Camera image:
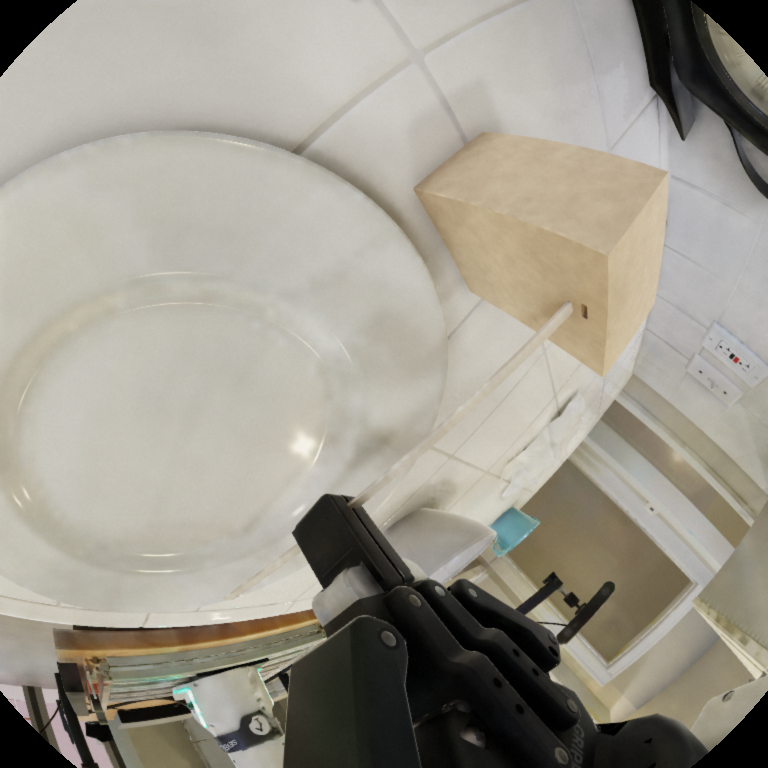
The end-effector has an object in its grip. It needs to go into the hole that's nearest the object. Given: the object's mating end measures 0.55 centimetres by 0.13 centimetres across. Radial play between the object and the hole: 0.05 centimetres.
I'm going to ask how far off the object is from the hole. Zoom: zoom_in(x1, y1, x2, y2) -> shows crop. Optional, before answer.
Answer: zoom_in(490, 250, 610, 370)
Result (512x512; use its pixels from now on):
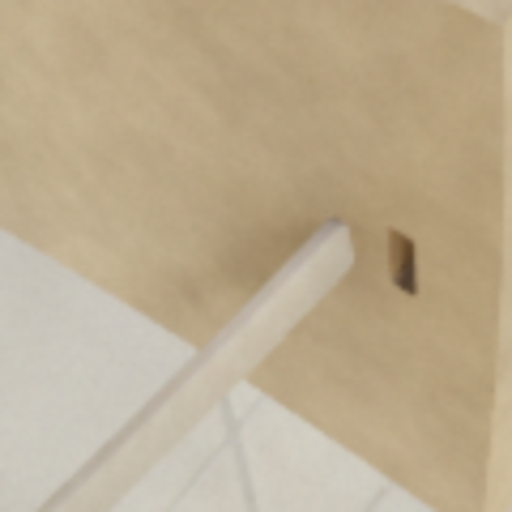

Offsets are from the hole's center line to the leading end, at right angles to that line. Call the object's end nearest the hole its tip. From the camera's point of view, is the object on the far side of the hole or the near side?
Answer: The far side

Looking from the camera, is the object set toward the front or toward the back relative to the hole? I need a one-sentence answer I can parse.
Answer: It is set toward the back.

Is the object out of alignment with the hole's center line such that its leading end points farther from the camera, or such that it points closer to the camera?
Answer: Closer

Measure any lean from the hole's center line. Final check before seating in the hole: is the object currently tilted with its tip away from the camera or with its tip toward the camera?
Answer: It is tilted with its tip 7° toward the camera.

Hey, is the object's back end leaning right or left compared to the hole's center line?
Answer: Left

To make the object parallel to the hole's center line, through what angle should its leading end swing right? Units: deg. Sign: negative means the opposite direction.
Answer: -4

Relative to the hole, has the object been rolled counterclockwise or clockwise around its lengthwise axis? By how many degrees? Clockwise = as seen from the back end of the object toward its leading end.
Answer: Counterclockwise, 1°

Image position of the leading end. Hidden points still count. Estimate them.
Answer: (344, 238)

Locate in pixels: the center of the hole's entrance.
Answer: (402, 262)

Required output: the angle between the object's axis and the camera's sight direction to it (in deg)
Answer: 70°

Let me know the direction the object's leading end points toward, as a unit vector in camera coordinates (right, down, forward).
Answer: [0.70, -0.68, -0.21]

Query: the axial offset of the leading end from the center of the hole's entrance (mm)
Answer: 0.8 mm

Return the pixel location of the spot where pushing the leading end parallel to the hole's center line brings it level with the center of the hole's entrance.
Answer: (350, 230)

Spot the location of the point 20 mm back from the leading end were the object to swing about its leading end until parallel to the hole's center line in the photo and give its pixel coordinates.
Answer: (166, 447)
